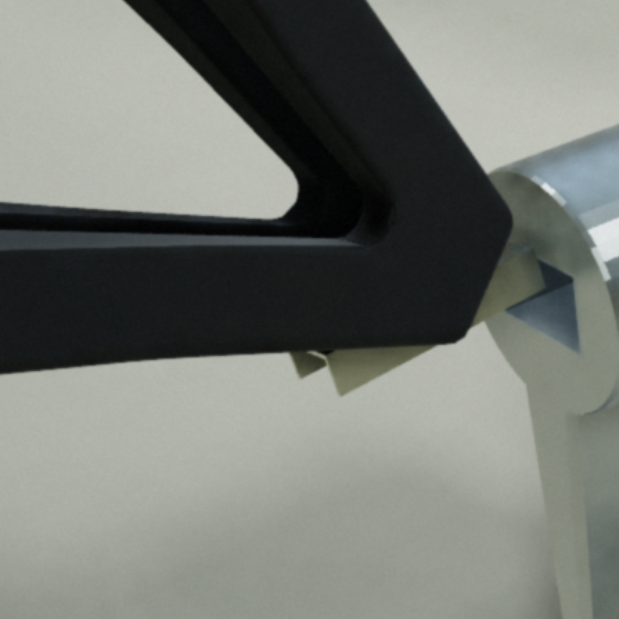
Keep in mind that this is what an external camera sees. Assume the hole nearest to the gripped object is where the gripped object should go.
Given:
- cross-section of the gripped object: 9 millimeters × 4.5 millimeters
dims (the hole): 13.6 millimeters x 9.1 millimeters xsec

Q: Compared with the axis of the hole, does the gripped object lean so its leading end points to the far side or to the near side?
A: near side
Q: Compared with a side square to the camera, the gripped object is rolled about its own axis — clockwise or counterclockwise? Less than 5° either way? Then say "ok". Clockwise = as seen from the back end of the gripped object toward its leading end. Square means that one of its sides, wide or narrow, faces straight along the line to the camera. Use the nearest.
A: clockwise
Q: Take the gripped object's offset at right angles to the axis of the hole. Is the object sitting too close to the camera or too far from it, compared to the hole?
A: Too close
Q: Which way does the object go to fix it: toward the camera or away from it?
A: Away from the camera, 1.6 mm.
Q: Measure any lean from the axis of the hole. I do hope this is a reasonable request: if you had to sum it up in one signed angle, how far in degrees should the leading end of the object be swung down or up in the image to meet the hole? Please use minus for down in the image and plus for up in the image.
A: -5°
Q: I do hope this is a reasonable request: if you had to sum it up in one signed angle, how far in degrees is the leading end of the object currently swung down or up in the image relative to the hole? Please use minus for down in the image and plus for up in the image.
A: +5°
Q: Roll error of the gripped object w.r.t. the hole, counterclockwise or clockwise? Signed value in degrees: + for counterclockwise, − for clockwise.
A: 11
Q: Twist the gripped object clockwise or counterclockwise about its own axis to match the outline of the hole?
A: clockwise
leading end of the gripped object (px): (516, 261)
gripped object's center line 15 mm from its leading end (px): (397, 323)
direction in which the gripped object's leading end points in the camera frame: [0.73, -0.44, 0.52]
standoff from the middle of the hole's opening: 1.8 mm
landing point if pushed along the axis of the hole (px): (529, 256)
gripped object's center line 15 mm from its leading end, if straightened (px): (394, 311)
